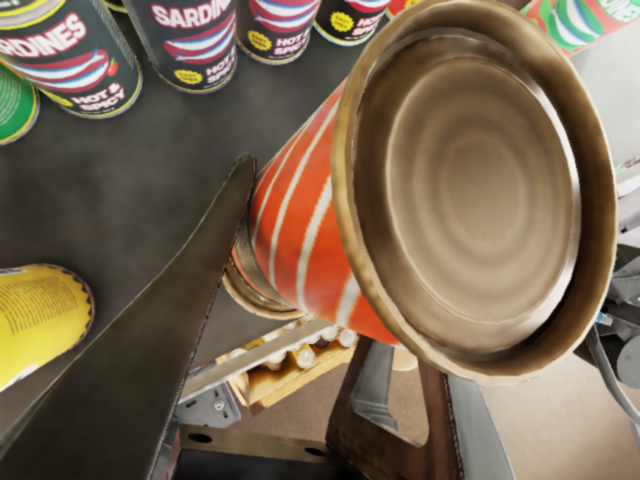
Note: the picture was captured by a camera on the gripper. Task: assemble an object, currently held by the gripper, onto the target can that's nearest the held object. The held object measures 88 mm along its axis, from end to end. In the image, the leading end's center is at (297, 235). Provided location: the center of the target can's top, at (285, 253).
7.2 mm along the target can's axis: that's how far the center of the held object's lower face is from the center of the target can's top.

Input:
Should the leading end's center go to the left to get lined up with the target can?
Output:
Yes
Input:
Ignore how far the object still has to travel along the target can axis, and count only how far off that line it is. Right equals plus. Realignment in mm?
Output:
-3 mm
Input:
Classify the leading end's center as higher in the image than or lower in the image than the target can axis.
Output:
Higher
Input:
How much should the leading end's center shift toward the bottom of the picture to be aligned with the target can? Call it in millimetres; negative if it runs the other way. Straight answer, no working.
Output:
+7
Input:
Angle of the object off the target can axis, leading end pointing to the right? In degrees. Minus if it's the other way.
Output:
-10
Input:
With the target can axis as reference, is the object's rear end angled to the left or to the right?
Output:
Right
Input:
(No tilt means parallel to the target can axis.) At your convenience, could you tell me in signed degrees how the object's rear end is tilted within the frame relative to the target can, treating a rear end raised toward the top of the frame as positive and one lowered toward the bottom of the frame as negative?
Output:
+3°
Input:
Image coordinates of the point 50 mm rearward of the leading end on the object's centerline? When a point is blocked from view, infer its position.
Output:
(366, 219)
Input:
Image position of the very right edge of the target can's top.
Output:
(349, 252)
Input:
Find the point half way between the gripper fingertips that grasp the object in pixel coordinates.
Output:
(338, 204)
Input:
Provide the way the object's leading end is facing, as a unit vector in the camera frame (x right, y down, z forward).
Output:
[-0.40, 0.06, 0.91]
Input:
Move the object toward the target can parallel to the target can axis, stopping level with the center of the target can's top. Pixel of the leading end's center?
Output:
(294, 235)
